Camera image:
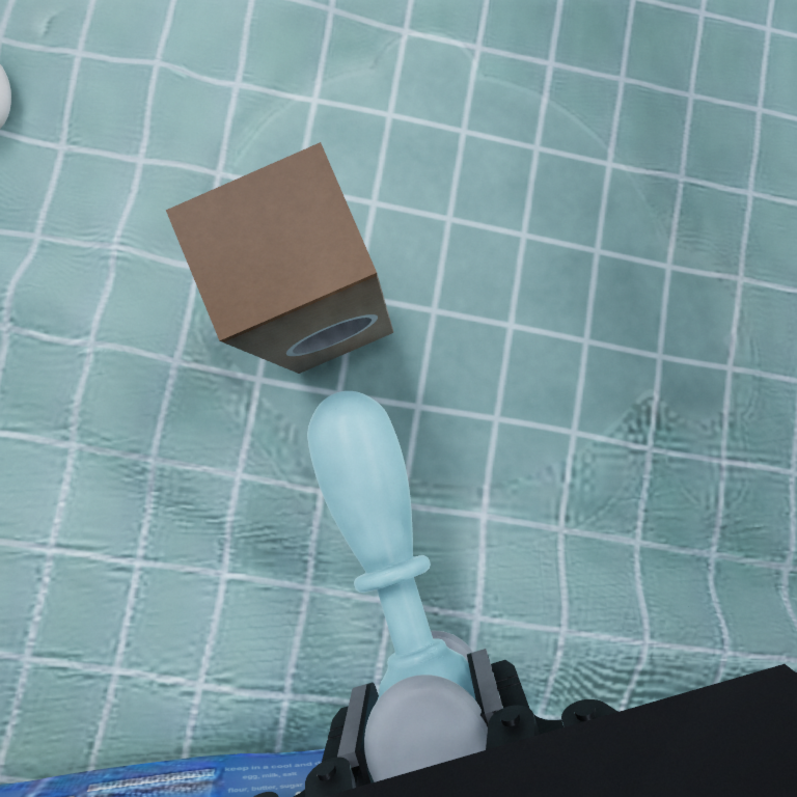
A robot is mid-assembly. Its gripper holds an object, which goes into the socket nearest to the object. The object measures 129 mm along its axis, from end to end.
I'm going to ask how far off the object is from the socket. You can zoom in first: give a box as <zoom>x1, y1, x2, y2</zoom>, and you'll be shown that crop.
<zoom>170, 290, 620, 740</zoom>
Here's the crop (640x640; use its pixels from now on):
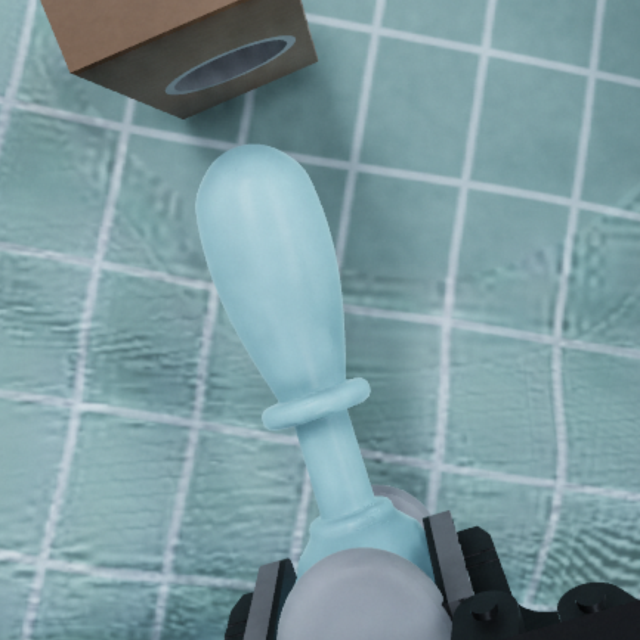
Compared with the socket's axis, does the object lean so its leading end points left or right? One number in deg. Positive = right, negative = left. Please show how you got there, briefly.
Leading end at (238, 147)
50 mm back along its center line: (295, 336)
If it were straight, that would be at (314, 327)
The difference has a component of 20.5 px left
At about 4.02 px/mm, that's 20.5 / 4.02 = 5.1 mm
Its tail end leans asin(5.1 / 50) = 6° that way, so its leading end points right
Answer: 6
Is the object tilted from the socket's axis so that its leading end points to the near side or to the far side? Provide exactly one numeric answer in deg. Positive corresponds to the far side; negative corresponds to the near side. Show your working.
If it were straight, the object would be seen about 84° from end-on
It's seen about 75° from end-on
Its tail end leans 84 - 75 = 9° to the near side, so its leading end points to the far side
Answer: 9
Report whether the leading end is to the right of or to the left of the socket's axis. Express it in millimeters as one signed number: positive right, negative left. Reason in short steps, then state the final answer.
Leading end at (238, 147), socket at (231, 66)
Gap along the axis ≈ 22.5 mm
Pushed straight in, it lands at (205, 68)
Its miss has a component of 24.7 px left
Scale that way ≈ 3.76 px/mm
Offset = 24.7 / 3.76 = 6.6 mm
Answer: -6.6
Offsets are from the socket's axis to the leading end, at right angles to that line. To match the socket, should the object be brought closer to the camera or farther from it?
Farther
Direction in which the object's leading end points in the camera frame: [-0.30, -0.93, 0.22]
